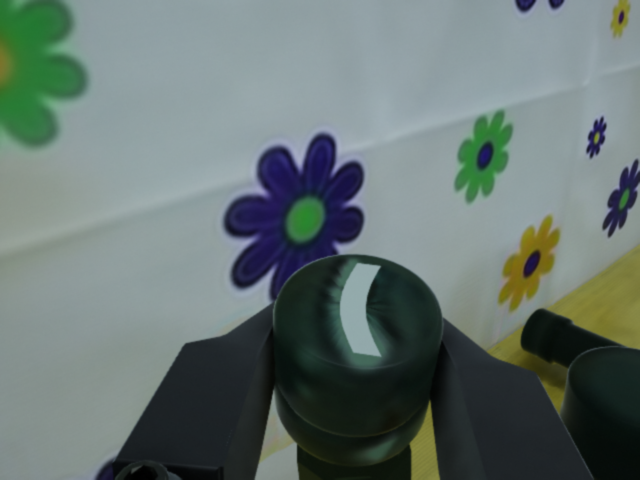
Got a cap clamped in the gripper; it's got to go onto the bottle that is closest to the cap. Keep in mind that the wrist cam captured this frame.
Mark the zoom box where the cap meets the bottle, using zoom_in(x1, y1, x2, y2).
zoom_in(230, 150, 560, 480)
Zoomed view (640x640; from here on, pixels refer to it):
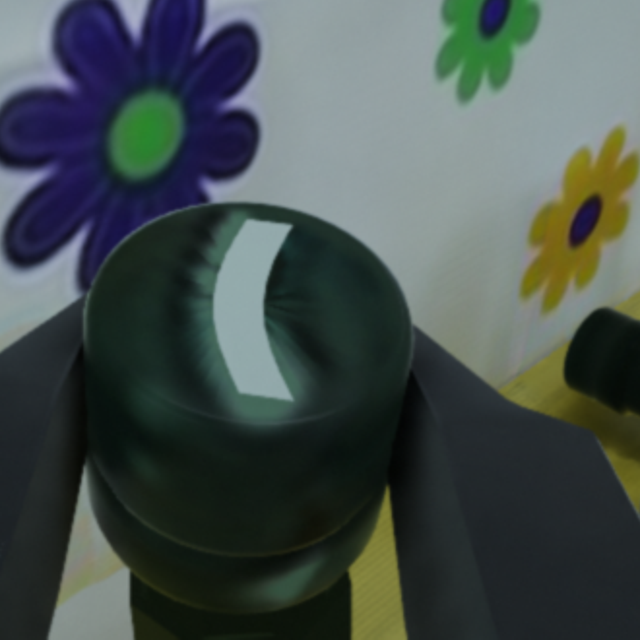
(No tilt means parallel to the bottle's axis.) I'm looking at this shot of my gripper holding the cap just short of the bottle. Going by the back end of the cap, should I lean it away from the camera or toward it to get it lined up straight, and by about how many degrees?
Away from the camera, 13°
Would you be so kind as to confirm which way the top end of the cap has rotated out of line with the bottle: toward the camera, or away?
Toward
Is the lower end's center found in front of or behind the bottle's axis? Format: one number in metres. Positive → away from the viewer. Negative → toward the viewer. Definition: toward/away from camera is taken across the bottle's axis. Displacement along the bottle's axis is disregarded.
-0.0003
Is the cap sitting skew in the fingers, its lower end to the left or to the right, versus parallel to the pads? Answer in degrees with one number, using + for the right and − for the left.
0
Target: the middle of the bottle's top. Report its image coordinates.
(236, 558)
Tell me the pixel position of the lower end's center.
(232, 483)
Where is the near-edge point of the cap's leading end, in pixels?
(237, 620)
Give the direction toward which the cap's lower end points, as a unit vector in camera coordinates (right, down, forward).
[-0.02, 0.78, 0.63]
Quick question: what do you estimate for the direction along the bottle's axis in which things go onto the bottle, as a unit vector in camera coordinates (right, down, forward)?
[0.07, 0.90, 0.43]
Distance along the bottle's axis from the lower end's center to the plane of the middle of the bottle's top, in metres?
0.0115 m
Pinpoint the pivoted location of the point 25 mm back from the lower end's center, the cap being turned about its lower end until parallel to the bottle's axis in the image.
(220, 289)
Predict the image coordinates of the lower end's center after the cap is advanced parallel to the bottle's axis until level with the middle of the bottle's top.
(237, 560)
